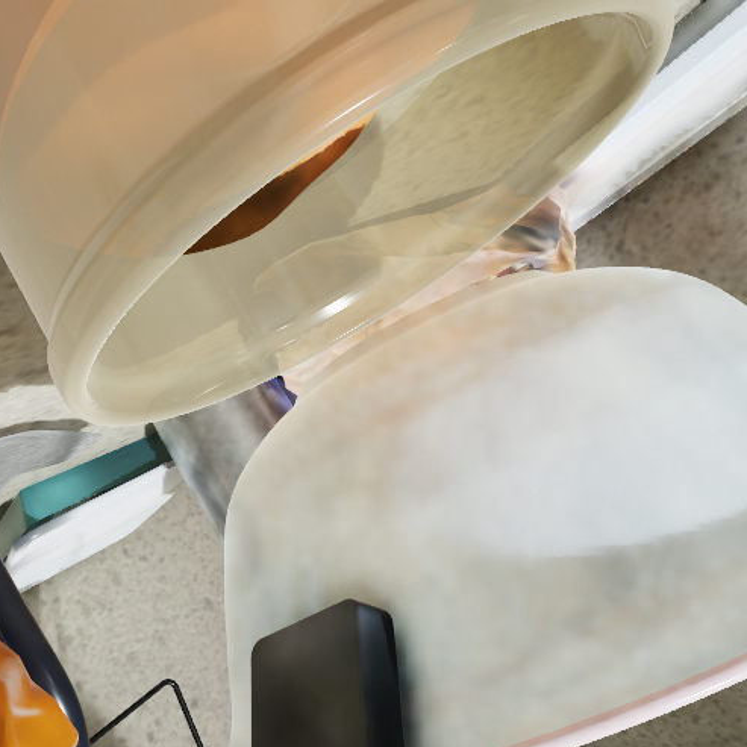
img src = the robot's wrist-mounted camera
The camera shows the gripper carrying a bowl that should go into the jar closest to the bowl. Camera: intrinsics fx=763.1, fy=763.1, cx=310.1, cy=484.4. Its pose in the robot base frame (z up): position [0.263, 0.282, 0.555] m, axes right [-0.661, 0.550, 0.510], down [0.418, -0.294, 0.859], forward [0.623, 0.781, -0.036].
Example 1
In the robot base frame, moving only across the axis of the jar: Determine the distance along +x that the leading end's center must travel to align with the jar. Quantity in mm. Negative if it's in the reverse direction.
-18.3
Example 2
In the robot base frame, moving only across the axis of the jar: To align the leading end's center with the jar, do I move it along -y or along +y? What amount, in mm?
39.1 mm -y
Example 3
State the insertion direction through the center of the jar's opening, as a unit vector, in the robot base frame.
[0.00, 0.00, -1.00]
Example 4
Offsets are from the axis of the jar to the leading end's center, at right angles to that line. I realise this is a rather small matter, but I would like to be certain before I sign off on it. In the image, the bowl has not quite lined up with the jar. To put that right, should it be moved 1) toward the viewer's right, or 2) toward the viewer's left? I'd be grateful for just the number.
2
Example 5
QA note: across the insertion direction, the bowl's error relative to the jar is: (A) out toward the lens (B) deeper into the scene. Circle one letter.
B
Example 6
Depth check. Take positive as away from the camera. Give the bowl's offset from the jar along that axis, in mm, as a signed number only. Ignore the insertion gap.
+43.1
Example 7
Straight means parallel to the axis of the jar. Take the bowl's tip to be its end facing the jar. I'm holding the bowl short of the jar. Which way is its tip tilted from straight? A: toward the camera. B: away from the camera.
B
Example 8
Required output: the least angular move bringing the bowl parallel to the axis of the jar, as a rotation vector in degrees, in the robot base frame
[-8, -2, 0]
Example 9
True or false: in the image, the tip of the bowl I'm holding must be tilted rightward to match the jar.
False
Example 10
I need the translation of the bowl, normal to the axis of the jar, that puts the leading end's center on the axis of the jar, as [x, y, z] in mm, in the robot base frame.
[-18.3, -39.1, 0.0]
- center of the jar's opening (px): (363, 263)
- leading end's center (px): (421, 347)
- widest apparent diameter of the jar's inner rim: 675 px
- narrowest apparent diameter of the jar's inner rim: 173 px
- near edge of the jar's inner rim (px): (299, 160)
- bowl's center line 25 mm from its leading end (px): (472, 453)
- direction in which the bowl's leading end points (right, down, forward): [-0.41, -0.91, 0.11]
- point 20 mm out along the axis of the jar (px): (428, 371)
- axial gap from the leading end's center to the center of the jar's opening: 11.3 mm
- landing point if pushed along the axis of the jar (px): (394, 302)
